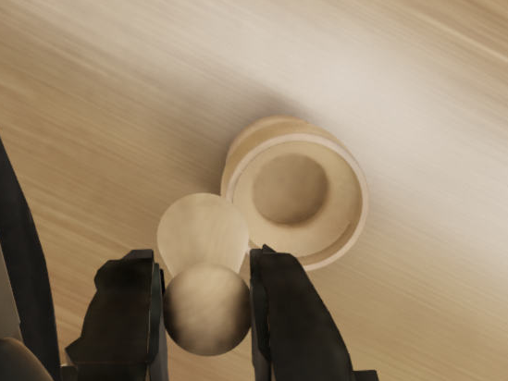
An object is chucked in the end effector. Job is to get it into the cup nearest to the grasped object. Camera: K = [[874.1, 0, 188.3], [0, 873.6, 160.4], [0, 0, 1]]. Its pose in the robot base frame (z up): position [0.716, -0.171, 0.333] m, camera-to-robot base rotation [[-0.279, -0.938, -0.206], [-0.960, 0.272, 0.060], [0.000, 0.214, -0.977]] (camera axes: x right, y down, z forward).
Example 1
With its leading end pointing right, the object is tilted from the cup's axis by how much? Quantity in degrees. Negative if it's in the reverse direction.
0
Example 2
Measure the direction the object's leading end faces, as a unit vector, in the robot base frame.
[0.02, 0.00, -1.00]
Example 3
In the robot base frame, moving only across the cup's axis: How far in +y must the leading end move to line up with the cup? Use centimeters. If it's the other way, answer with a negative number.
-2.94
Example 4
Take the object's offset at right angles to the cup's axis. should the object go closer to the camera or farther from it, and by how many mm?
farther from the camera, 12.0 mm
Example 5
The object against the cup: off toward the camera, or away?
toward the camera
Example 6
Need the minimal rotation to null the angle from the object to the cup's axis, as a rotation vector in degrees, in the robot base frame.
[0, 1, 0]
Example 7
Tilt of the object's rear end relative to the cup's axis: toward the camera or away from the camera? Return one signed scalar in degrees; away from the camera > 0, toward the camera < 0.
1
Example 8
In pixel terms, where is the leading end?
[202, 236]
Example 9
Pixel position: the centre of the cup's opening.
[297, 204]
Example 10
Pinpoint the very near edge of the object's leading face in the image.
[191, 194]
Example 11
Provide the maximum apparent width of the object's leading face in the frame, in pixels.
92
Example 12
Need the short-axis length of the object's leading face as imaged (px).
87
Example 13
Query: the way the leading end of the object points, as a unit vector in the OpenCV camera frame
[-0.01, -0.23, 0.97]
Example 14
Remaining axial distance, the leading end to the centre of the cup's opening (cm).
4.82 cm
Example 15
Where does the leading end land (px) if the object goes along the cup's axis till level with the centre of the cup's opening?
[200, 192]
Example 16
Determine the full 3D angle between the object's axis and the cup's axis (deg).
1
